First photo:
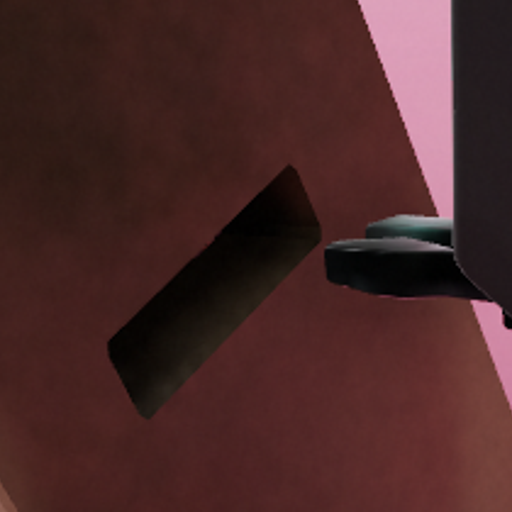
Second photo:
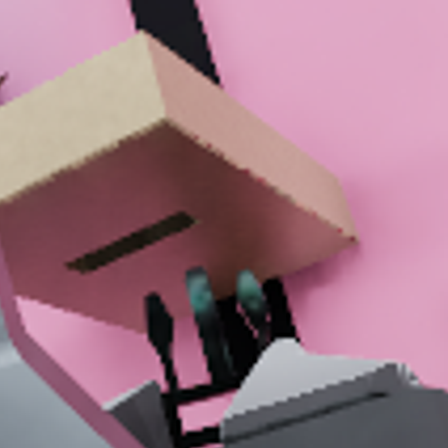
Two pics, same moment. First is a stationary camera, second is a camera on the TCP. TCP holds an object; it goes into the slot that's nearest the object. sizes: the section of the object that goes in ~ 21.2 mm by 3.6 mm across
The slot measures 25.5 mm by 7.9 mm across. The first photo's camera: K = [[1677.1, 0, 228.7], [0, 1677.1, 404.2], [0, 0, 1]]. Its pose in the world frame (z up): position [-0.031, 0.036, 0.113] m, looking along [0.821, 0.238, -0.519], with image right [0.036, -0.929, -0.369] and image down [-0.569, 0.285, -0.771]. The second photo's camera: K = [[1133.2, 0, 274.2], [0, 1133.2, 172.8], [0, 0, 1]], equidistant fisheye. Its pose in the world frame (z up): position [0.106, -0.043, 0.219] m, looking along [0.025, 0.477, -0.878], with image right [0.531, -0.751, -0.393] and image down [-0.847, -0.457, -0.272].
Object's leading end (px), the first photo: (377, 238)
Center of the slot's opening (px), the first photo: (220, 288)
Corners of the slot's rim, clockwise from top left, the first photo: (103, 346), (292, 160), (324, 236), (144, 424)
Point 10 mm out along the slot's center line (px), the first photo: (313, 297)
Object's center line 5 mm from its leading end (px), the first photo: (426, 242)
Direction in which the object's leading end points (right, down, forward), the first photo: [-0.71, -0.13, 0.69]
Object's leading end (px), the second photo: (194, 270)
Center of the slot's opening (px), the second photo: (131, 243)
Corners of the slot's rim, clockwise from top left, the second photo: (61, 265), (181, 210), (202, 221), (85, 274)
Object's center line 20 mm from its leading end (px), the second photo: (222, 378)
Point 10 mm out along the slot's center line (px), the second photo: (144, 295)
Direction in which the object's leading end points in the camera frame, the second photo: [-0.26, -0.88, 0.39]
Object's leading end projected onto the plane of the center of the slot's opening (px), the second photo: (181, 224)
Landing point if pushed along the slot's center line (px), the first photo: (295, 233)

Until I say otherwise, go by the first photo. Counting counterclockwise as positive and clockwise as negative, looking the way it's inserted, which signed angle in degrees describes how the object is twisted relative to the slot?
-24.1°

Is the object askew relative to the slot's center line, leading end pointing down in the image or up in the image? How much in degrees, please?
Up, 0.6 deg

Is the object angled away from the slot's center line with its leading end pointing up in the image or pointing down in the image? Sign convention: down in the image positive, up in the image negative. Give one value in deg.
-0.6

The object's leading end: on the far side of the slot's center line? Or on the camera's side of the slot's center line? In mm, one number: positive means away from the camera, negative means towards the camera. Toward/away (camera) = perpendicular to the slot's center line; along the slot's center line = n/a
8.6

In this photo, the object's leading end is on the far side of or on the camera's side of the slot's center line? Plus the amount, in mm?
Far side, 8.6 mm

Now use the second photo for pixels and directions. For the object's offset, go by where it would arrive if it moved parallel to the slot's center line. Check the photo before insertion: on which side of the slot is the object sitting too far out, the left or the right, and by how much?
The right, 9.5 mm
